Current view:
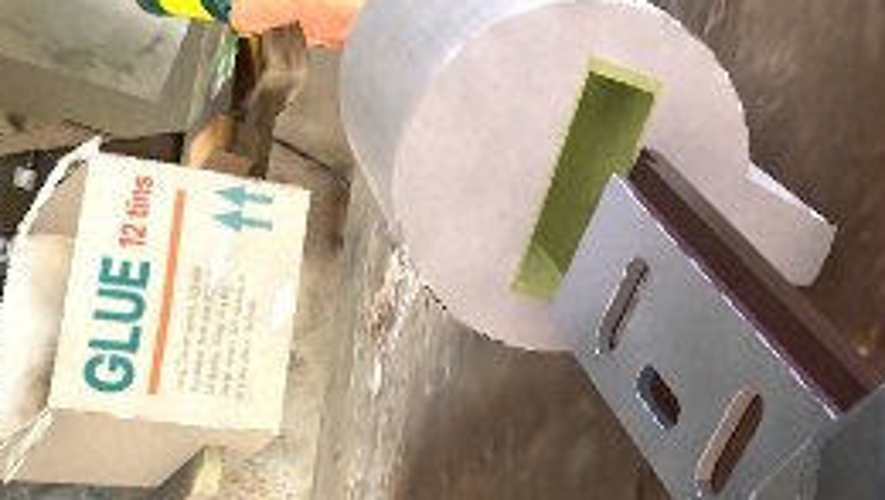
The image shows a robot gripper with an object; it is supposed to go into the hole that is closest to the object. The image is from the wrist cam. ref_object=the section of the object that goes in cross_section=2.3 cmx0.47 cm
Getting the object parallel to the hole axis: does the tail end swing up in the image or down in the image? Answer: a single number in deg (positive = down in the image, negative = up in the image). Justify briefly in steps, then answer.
Leading end at [601, 235]
30 mm back along its center line: [719, 378]
If it were straight, that would be at [705, 354]
The difference has a component of 28.6 px down in the image
At about 8.79 px/mm, that's 28.6 / 8.79 = 3.3 mm
Its tail end leans asin(3.3 / 30) = 6° that way, so its leading end points up in the image
=> -6
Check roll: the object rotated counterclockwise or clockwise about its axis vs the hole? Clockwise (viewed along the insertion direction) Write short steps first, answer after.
Across its leading end, its midline runs from [562, 318] to [643, 146]
Matched to the hole, that would run from [565, 319] to [640, 145]
So it's rolled about 2° clockwise
=> Clockwise
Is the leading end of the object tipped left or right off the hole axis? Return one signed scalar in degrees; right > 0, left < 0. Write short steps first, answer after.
Leading end at [601, 235]
30 mm back along its center line: [719, 378]
If it were straight, that would be at [705, 354]
The difference has a component of 15.1 px right
At about 9.65 px/mm, that's 15.1 / 9.65 = 1.6 mm
Its tail end leans asin(1.6 / 30) = 3° that way, so its leading end points left
=> -3
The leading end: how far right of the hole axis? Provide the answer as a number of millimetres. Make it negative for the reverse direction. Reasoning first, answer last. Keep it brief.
Leading end at [601, 235], hole at [583, 188]
Gap along the axis ≈ 10.4 mm
Pushed straight in, it lands at [573, 202]
Its miss has a component of 11.7 px left
Scale that way ≈ 7.9 px/mm
Offset = 11.7 / 7.9 = 1.5 mm
=> -1.5
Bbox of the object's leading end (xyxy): [547, 148, 657, 320]
